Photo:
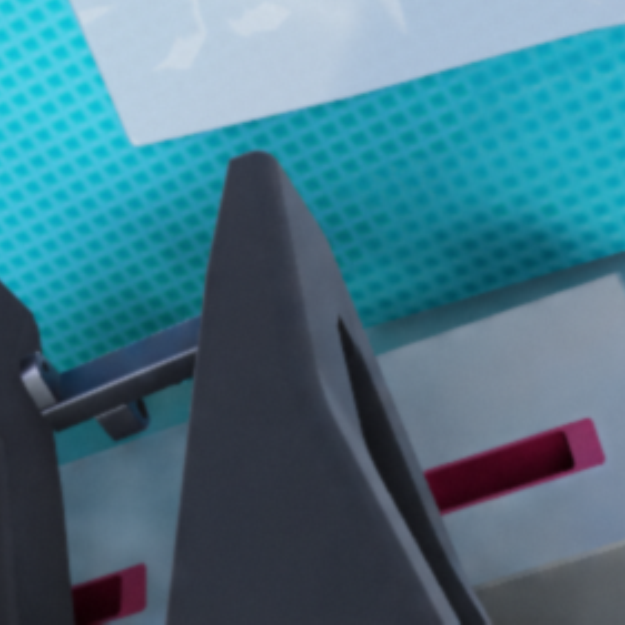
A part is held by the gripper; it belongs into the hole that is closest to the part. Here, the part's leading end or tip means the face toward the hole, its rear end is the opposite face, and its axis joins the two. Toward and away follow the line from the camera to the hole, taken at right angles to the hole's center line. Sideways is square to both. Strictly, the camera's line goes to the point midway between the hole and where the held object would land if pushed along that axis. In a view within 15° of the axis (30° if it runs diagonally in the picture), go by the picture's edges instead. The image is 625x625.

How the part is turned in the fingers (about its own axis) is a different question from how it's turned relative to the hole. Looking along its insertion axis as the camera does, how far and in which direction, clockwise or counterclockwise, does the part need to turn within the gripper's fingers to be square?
It needs to turn 7.4° clockwise in the fingers.
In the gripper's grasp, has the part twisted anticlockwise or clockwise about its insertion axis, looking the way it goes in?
Anticlockwise
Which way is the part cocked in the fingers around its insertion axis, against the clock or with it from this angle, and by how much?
Against the clock, 7.4°
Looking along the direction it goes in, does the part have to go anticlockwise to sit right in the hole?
No
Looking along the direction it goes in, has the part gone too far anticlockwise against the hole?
Yes
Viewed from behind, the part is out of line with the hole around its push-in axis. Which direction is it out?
Counterclockwise
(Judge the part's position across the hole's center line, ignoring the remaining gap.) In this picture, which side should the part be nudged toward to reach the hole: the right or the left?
It should be nudged toward the right.
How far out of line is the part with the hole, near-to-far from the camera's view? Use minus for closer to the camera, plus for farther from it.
+6.4 mm
